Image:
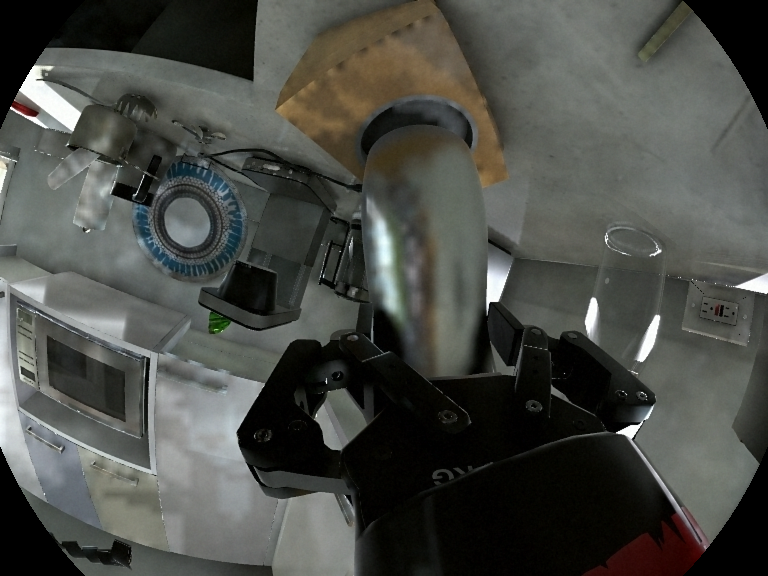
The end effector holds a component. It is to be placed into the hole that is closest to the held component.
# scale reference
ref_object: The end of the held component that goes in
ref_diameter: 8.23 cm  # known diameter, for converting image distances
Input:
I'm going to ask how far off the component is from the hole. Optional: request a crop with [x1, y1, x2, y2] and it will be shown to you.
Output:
[290, 0, 670, 380]
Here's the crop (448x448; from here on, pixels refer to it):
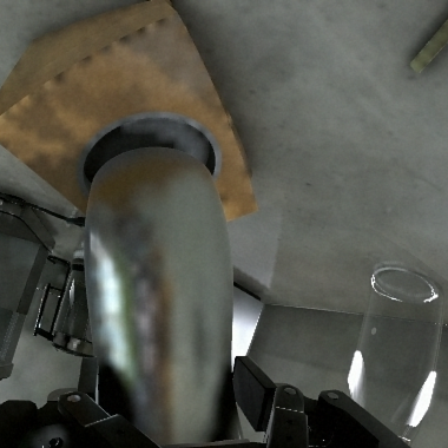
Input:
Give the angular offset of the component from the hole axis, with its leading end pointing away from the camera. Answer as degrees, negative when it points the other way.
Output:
-3
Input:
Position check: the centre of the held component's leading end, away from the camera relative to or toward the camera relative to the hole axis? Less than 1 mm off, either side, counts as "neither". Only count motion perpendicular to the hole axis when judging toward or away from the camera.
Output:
away
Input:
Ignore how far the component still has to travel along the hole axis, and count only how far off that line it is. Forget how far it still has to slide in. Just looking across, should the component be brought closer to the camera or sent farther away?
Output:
closer
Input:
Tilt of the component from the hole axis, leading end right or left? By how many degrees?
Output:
right, 7 degrees
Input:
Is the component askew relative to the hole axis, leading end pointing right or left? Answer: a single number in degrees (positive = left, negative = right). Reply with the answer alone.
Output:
-7
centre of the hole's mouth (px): (150, 172)
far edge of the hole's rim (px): (160, 212)
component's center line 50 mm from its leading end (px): (157, 252)
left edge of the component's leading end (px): (95, 196)
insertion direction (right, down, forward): [-0.10, -0.94, 0.34]
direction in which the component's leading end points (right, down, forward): [0.00, -0.97, 0.25]
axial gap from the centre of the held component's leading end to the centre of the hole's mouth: 6.7 mm
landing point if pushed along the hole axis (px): (150, 180)
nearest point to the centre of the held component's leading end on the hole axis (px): (152, 179)
